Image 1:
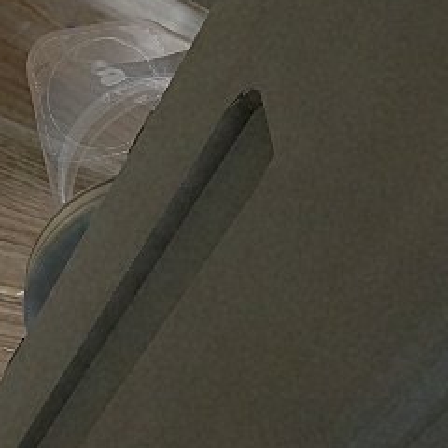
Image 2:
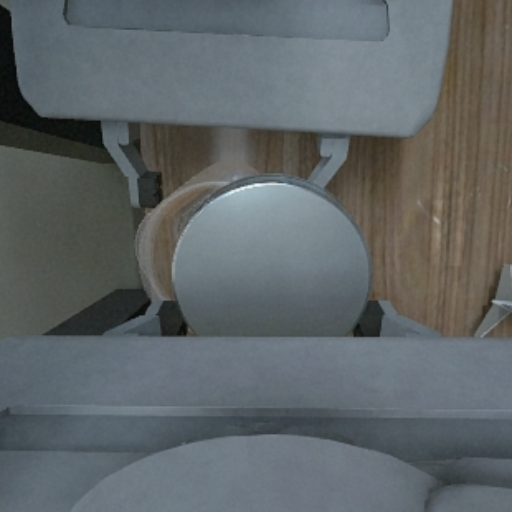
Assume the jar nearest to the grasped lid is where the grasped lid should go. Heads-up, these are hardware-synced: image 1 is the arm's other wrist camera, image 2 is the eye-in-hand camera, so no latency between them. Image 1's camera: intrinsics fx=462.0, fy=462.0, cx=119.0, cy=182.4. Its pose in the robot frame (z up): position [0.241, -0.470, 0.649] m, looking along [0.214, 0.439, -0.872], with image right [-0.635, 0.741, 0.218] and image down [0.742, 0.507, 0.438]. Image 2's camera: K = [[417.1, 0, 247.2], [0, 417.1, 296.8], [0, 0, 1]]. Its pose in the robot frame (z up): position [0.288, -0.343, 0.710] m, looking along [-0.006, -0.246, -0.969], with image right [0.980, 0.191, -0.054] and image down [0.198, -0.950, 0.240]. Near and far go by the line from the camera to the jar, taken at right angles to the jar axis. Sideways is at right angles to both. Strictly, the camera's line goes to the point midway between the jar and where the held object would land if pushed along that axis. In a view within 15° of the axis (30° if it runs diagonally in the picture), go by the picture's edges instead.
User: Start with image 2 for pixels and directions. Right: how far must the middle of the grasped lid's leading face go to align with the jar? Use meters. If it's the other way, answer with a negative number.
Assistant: -0.027
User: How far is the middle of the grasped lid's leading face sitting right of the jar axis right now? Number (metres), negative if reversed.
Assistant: 0.027
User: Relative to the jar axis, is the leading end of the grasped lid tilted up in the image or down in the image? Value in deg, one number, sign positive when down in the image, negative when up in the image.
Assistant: -9.4
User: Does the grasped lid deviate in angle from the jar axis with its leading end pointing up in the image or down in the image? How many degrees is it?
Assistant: up, 9.4°
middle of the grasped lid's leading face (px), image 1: (149, 283)
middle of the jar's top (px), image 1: (173, 195)
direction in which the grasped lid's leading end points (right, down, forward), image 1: [-0.08, -0.37, 0.92]
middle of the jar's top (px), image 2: (215, 264)
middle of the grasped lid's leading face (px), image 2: (270, 271)
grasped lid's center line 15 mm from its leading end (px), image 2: (270, 284)
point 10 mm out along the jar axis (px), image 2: (212, 267)
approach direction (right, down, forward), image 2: [0.05, -0.24, 0.97]
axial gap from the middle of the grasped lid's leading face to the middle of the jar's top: 0.018 m
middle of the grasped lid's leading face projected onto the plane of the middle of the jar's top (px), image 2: (270, 264)
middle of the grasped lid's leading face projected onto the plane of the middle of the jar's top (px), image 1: (135, 253)
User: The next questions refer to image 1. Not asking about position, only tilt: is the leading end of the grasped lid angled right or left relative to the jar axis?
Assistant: right
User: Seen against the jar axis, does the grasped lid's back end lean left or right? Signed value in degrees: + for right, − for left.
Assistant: -5.3
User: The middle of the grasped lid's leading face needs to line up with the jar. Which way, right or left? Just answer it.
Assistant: right
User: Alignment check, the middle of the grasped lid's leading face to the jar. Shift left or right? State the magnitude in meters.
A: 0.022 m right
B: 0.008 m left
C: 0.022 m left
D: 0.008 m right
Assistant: A
